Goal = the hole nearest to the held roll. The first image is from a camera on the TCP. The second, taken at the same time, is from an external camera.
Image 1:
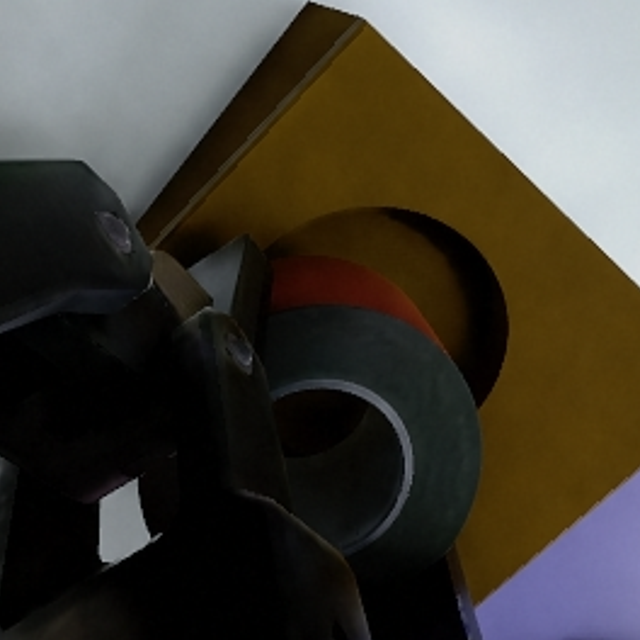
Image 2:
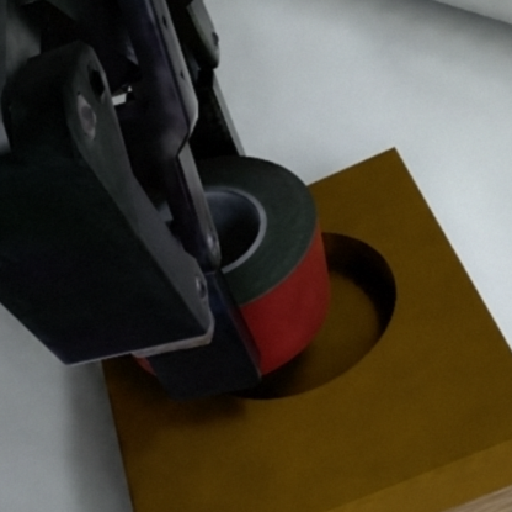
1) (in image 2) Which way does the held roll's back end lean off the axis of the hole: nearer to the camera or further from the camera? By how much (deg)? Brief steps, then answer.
Leading end at (224, 305)
10 mm back along its center line: (216, 277)
If it were straight, that would be at (211, 278)
The difference has a component of 1.2 px nearer to the camera
At about 2.86 px/mm, that's 1.2 / 2.86 = 0.4 mm
Its back end leans asin(0.4 / 10) = 2° that way, so its leading end points further from the camera
Answer: Nearer, 2°
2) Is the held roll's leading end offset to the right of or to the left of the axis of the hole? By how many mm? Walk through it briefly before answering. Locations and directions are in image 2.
Leading end at (224, 305), hole at (286, 311)
Gap along the axis ≈ 5.6 mm
Pushed straight in, it lands at (231, 320)
Its miss has a component of 53.9 px to the left
Scale that way ≈ 4.07 px/mm
Offset = 53.9 / 4.07 = 13.2 mm
Answer: Left, 13.2 mm
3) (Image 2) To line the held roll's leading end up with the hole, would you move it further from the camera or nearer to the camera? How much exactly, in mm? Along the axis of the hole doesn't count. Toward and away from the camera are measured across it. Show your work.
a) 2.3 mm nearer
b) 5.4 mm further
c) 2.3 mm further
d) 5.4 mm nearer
Image 2: leading end at (224, 305), hole at (286, 311)
Image 1: leading end at (299, 391), hole at (367, 342)
Let g be the gap along the axis, d the offset away from image 2's camera, and s the offset to the right in image 2
s ≈ -13.3 mm
In image 2 it looks 7.4 mm out along the axis: 0.7 g + 0.71 d + 0.03 s = 7.4
In image 1 it looks 6.6 mm out along the axis: 0.47 g - 0.67 d - 0.57 s = 6.6
Solving: g = 5.6 mm, d = 5.4 mm
Answer: d
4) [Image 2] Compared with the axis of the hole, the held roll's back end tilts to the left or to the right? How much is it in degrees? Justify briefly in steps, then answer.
Leading end at (224, 305)
10 mm back along its center line: (216, 277)
If it were straight, that would be at (211, 278)
The difference has a component of 5.3 px to the right
At about 4.22 px/mm, that's 5.3 / 4.22 = 1.3 mm
Its back end leans asin(1.3 / 10) = 7° that way, so its leading end points to the left
Answer: Right, 7°
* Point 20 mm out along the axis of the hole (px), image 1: (377, 401)
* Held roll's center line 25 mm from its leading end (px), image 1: (316, 470)
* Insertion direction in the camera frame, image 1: [-0.01, -0.26, 0.97]
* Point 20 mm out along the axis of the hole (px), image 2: (263, 255)
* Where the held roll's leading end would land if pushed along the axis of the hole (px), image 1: (300, 375)
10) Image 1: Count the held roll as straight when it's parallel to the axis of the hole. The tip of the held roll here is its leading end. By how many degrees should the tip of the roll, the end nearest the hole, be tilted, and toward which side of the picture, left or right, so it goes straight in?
7° to the right
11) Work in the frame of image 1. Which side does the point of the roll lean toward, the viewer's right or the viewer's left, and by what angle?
The viewer's left, 7°
